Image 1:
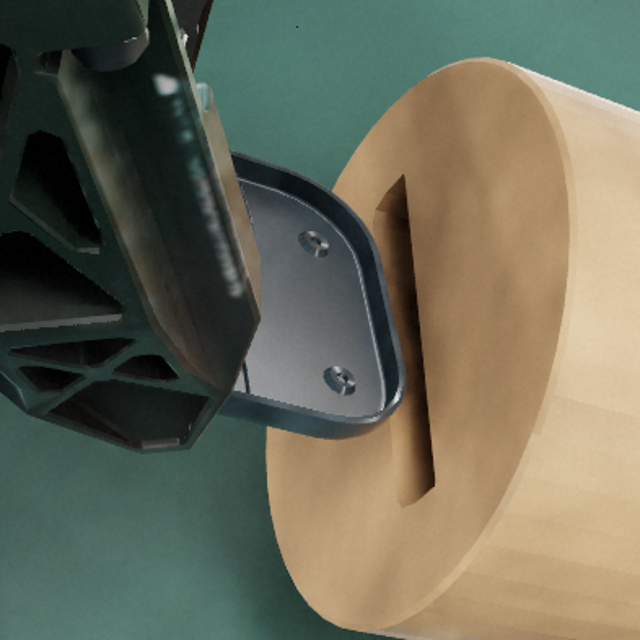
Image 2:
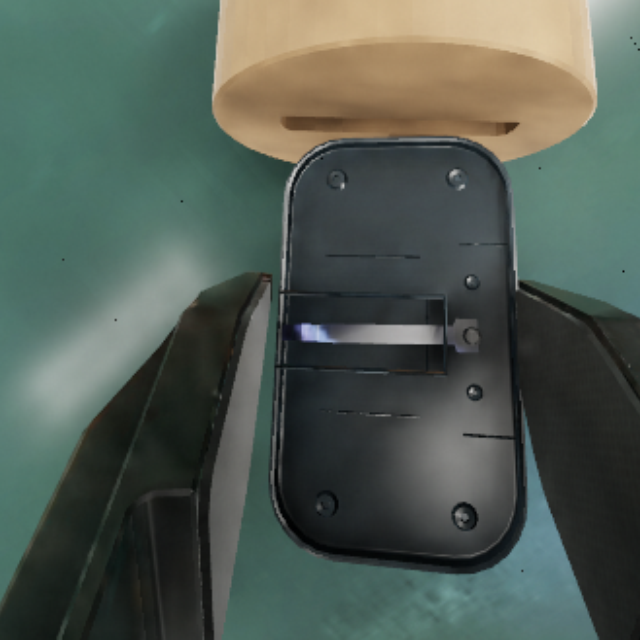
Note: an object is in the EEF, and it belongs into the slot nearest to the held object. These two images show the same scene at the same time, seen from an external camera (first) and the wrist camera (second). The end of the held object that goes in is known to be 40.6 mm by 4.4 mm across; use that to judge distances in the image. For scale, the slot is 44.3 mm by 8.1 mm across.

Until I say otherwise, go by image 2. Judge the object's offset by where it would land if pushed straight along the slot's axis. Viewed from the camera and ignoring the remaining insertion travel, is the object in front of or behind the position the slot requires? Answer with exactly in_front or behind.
in_front
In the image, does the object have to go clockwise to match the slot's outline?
Yes.
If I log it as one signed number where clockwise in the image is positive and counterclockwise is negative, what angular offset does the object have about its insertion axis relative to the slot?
-10°
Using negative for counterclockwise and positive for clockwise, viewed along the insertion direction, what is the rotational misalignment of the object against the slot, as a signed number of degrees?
-10°
